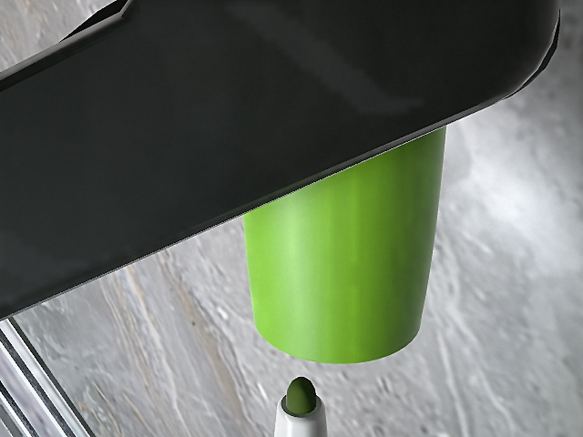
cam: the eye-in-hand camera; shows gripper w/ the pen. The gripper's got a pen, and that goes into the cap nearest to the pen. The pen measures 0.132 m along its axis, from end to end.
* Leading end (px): (301,378)
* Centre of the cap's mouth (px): (336,315)
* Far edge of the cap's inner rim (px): (335,280)
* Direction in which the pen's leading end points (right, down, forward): [0.00, -0.90, -0.44]
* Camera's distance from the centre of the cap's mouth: 4.6 cm
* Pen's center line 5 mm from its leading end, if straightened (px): (301,426)
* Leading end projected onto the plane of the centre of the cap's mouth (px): (301,256)

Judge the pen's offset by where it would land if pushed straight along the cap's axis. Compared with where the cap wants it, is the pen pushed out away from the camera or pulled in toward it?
Pushed out

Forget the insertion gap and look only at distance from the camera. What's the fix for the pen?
Move it toward the camera.

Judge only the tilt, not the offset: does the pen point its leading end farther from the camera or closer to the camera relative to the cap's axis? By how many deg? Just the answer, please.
Closer, 2.3 degrees

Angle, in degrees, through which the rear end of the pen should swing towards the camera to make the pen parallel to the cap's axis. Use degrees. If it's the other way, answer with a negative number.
2.3
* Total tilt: 2.4 degrees
